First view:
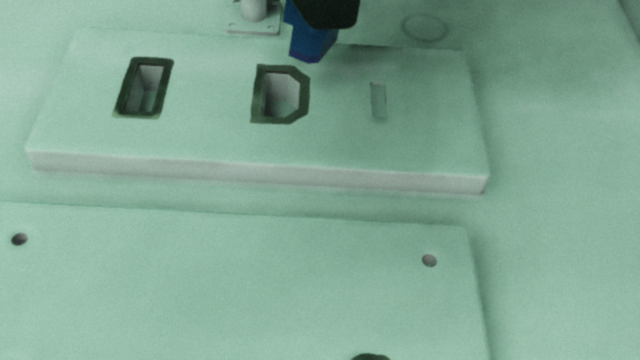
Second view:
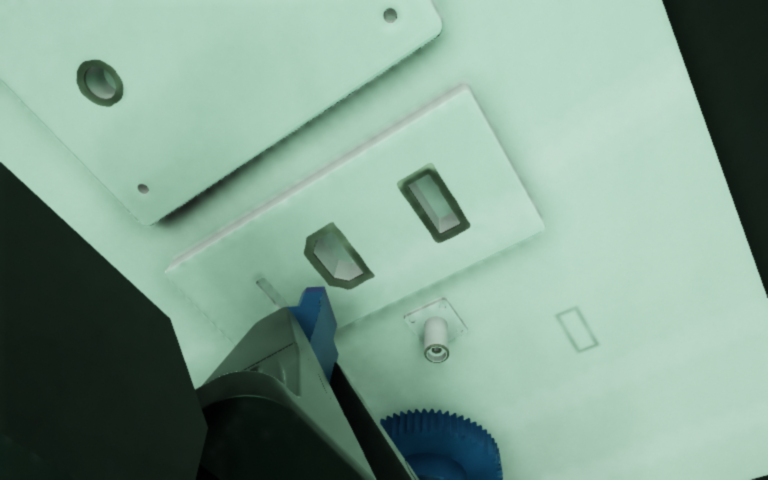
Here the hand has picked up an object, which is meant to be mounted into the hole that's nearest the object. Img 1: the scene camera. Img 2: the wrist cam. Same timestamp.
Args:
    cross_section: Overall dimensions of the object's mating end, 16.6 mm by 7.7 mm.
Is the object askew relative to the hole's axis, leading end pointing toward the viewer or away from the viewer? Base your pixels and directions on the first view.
toward
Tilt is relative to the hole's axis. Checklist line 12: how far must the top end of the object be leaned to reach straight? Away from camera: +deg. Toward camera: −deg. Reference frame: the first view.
-4.1°
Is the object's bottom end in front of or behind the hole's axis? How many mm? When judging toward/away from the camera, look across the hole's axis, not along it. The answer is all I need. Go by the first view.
behind, 6 mm
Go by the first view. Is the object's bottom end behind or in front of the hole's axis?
behind
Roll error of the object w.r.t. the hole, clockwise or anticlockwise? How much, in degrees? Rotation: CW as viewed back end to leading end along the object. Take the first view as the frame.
clockwise, 21.4°
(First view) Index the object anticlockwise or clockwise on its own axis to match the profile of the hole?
anticlockwise
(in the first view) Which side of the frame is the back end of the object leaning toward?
Right
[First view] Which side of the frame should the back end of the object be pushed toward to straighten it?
Left
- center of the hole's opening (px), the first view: (281, 93)
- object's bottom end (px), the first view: (314, 46)
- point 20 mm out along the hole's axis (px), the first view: (282, 34)
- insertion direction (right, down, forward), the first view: [-0.06, 0.63, 0.77]
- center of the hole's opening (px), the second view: (335, 259)
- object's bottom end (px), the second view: (319, 306)
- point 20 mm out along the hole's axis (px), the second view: (324, 297)
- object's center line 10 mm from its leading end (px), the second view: (311, 330)
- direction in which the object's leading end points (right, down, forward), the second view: [0.12, -0.60, 0.79]
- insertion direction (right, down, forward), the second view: [0.07, -0.50, 0.86]
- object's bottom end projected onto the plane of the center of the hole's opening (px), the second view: (326, 284)
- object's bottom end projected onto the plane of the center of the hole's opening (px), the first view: (312, 80)
